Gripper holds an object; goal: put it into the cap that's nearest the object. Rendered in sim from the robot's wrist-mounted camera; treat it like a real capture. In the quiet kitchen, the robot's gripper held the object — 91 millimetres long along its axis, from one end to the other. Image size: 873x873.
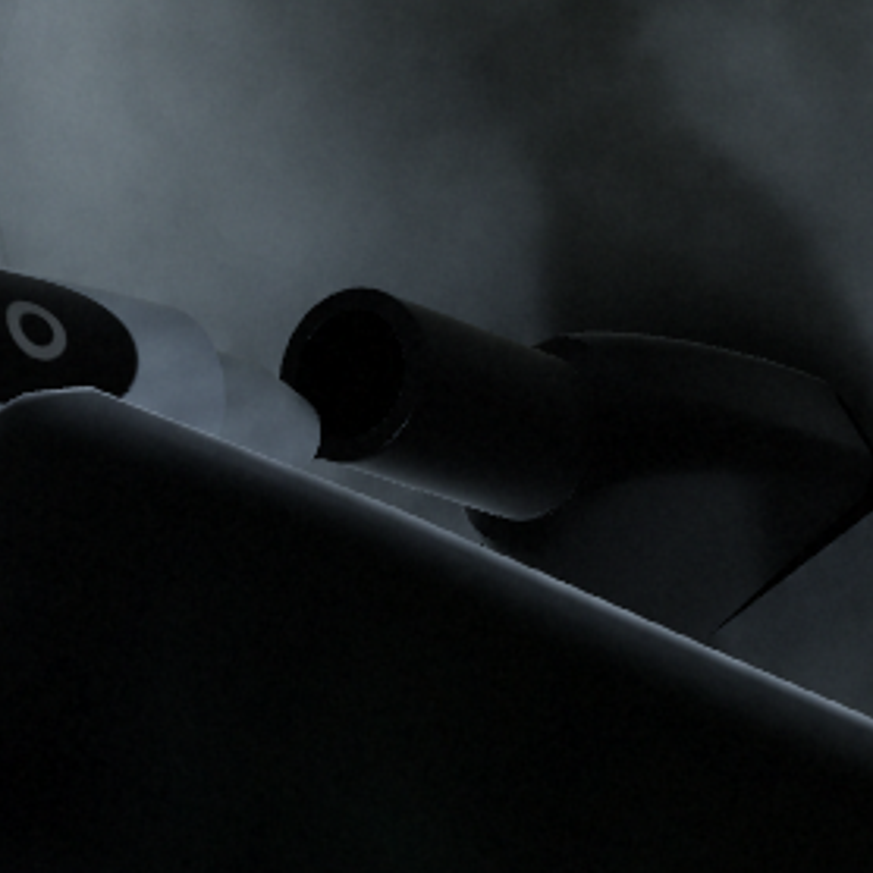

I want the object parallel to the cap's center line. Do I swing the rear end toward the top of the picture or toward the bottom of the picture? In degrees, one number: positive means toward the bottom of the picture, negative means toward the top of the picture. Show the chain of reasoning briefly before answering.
Leading end at x=334, y=444
20 mm back along its center line: x=90, y=394
If it were straight, that would be at x=91, y=364
The difference has a component of 28.7 px toward the bottom of the picture
At about 20.96 px/mm, that's 28.7 / 20.96 = 1.4 mm
Its rear end leans asin(1.4 / 20) = 4° that way, so its leading end points toward the top of the picture
Final answer: -4

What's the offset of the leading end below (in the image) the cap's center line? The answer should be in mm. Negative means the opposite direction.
3.8

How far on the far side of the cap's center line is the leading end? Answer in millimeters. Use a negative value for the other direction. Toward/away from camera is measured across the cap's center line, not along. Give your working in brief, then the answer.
Leading end at x=334, y=444, cap at x=349, y=373
Gap along the axis ≈ 15.1 mm
Pushed straight in, it lands at x=497, y=497
Its miss has a component of 178.8 px nearer to the camera
Scale that way ≈ 14.81 px/mm
Offset = 178.8 / 14.81 = 12.1 mm
Final answer: -12.1

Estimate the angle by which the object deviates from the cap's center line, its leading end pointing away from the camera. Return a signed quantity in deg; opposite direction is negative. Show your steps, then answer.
If it were straight, the object would be seen about 37° from end-on
It's seen about 36° from end-on
Its rear end leans 37 - 36 = 1° nearer to the camera, so its leading end points further from the camera
Final answer: 1
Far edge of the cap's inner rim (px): x=299, y=357
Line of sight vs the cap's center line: 37°
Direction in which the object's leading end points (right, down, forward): [0.68, 0.23, 0.70]
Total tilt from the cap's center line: 4°
